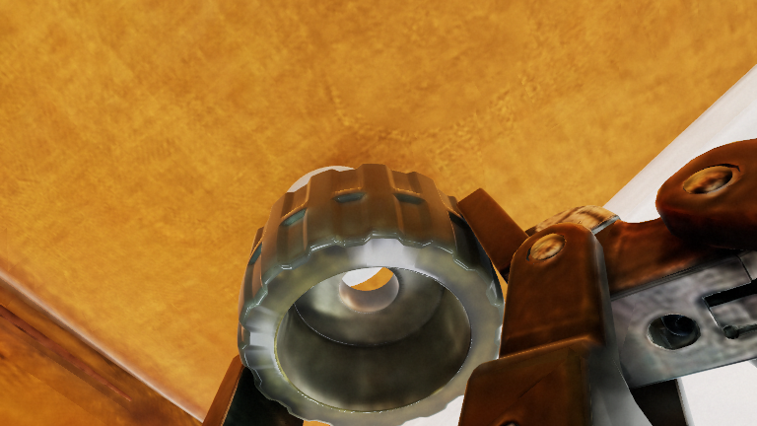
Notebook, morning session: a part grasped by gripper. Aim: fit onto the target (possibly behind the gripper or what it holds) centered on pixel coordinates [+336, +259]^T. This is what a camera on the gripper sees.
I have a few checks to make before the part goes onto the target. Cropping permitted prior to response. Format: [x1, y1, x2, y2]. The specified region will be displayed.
[200, 36, 590, 426]
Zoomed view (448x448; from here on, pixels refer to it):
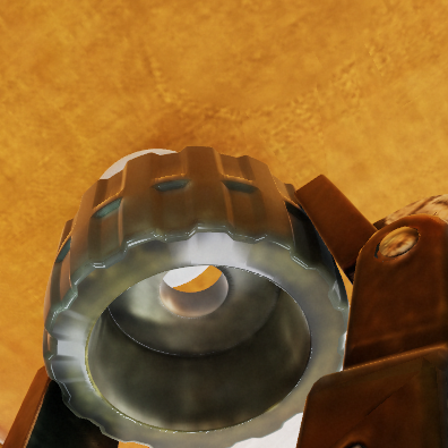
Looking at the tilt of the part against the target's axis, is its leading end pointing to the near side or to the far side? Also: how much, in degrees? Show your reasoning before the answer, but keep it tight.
If it were straight, the part would be seen about 34° from end-on
It's seen about 36° from end-on
Its tail end leans 36 - 34 = 2° to the far side, so its leading end points to the near side
=> 2 deg to the near side
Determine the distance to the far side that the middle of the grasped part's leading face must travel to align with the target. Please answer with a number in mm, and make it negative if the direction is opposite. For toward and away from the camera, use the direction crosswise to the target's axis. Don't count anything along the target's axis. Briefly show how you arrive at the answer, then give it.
Leading end at (191, 264), target at (156, 256)
Gap along the axis ≈ 0.8 mm
Pushed straight on, it lands at (191, 262)
Its miss has a component of 6.9 px to the far side
Scale that way ≈ 3.56 px/mm
Offset = 6.9 / 3.56 = 1.9 mm
=> -1.9
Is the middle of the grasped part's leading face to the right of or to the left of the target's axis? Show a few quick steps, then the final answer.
Leading end at (191, 264), target at (156, 256)
Gap along the axis ≈ 0.8 mm
Pushed straight on, it lands at (191, 262)
Its miss has a component of 34.3 px right
Scale that way ≈ 4.26 px/mm
Offset = 34.3 / 4.26 = 8.1 mm
=> right
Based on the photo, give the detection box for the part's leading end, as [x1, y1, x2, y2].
[60, 143, 317, 358]
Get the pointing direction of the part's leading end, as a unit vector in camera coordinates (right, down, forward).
[-0.08, -0.48, 0.87]
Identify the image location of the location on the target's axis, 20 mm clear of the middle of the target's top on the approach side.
(155, 312)
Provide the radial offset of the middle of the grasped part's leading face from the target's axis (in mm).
8.3
